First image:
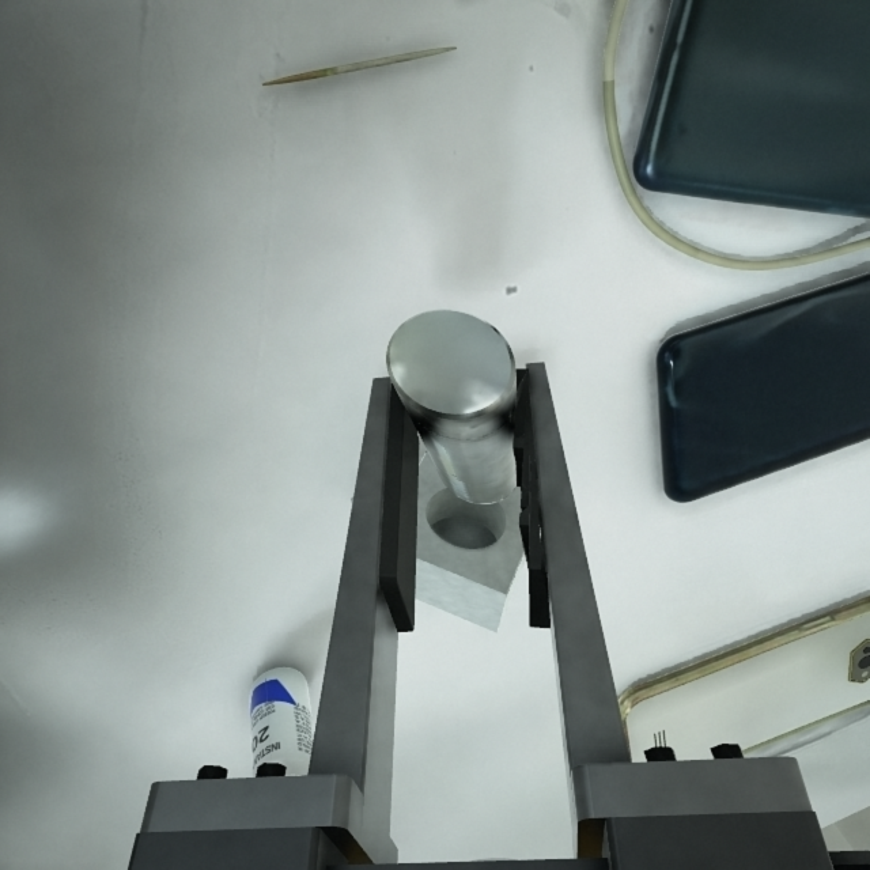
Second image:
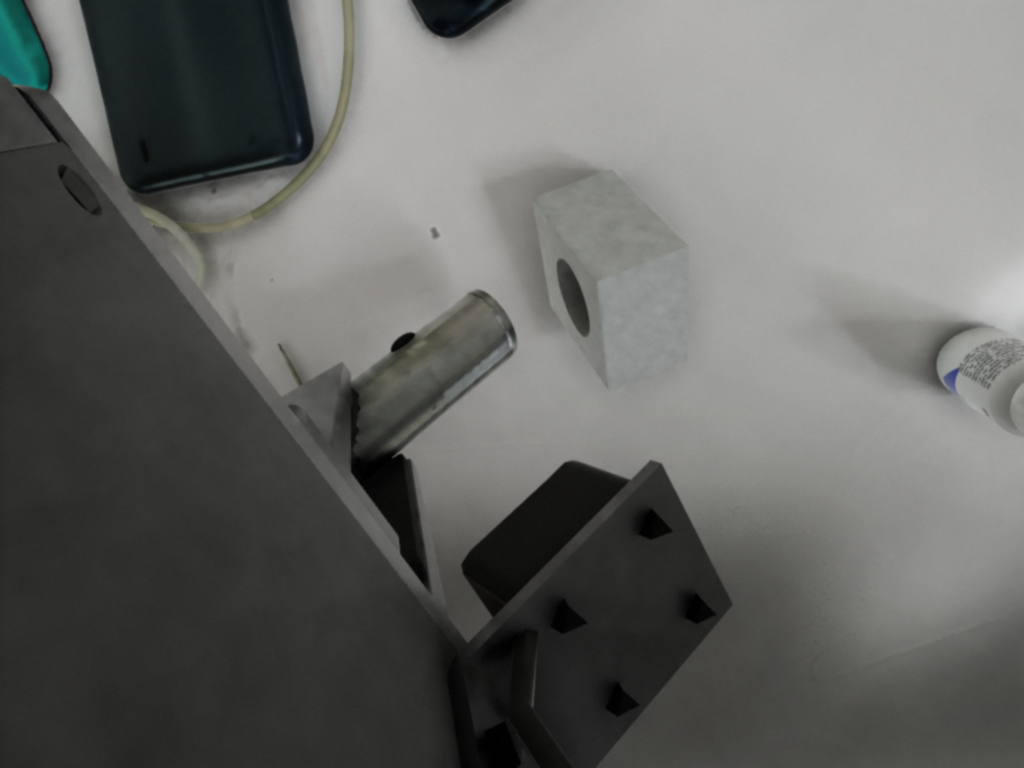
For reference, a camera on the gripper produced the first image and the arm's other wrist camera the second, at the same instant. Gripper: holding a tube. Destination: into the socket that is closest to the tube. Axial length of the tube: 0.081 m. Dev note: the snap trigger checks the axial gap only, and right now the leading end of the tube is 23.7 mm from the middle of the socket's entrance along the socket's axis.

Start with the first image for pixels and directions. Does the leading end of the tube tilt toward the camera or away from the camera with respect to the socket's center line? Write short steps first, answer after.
If it were straight, the tube would be seen about 36° from end-on
It's seen about 15° from end-on
Its tail end leans 36 - 15 = 21° toward the camera, so its leading end points away from the camera
Answer: Away
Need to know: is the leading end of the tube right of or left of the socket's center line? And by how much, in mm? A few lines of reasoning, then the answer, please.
Leading end at [478, 469], socket at [465, 516]
Gap along the axis ≈ 23.7 mm
Pushed straight in, it lands at [471, 515]
Its miss has a component of 4.9 px right
Scale that way ≈ 3.31 px/mm
Offset = 4.9 / 3.31 = 1.5 mm
Answer: Right, 1.5 mm
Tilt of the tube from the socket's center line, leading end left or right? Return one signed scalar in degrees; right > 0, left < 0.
+5
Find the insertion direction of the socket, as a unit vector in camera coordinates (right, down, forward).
[-0.05, 0.62, 0.79]
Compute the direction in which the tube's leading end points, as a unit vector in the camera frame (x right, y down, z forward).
[0.10, 0.30, 0.95]
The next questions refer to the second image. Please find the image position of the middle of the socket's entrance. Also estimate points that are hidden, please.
[573, 298]
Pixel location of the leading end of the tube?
[493, 323]
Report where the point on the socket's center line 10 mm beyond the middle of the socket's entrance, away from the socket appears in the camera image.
[540, 311]
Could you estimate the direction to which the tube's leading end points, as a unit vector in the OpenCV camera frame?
[0.72, -0.58, 0.38]
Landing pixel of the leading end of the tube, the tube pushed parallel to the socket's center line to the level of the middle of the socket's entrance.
[571, 293]
